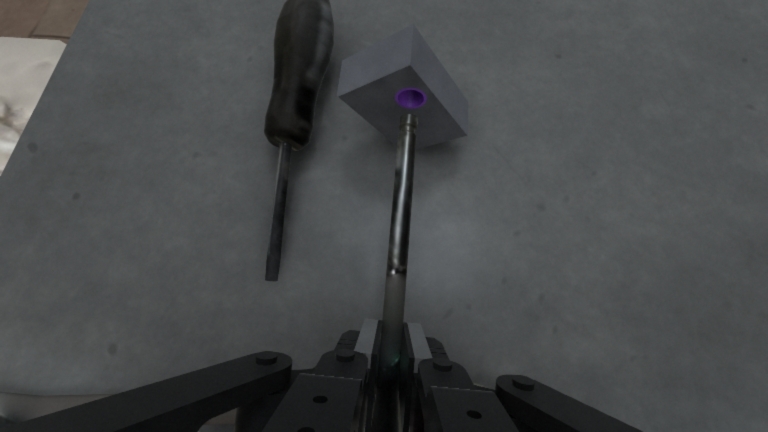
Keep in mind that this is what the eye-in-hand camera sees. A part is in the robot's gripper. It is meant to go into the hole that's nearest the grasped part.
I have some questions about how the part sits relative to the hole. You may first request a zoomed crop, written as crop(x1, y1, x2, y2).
crop(340, 50, 480, 190)
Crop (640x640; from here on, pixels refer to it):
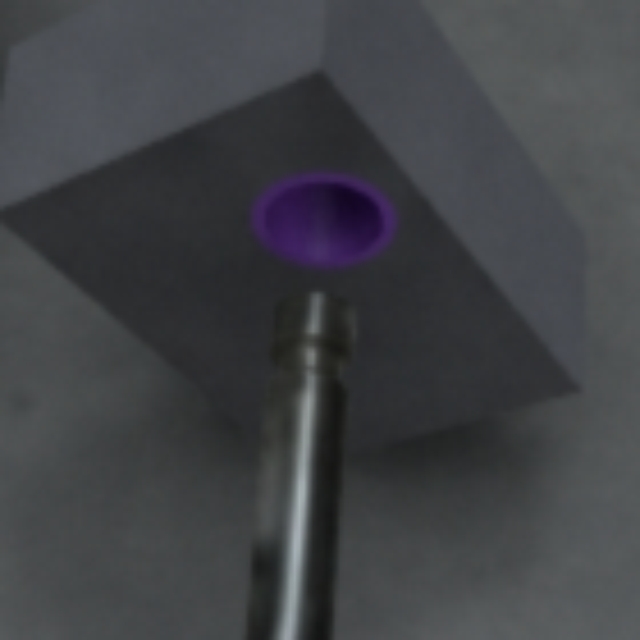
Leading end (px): (314, 311)
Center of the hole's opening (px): (323, 222)
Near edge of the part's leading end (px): (316, 288)
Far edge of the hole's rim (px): (320, 259)
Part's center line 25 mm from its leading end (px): (295, 552)
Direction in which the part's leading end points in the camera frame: [0.09, -0.96, 0.26]
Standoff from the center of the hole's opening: 10.0 mm
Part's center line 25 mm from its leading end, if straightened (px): (296, 544)
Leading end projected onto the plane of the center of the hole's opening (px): (320, 225)
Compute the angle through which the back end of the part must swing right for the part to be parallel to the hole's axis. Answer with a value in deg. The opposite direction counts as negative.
0
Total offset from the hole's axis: 0.5 mm
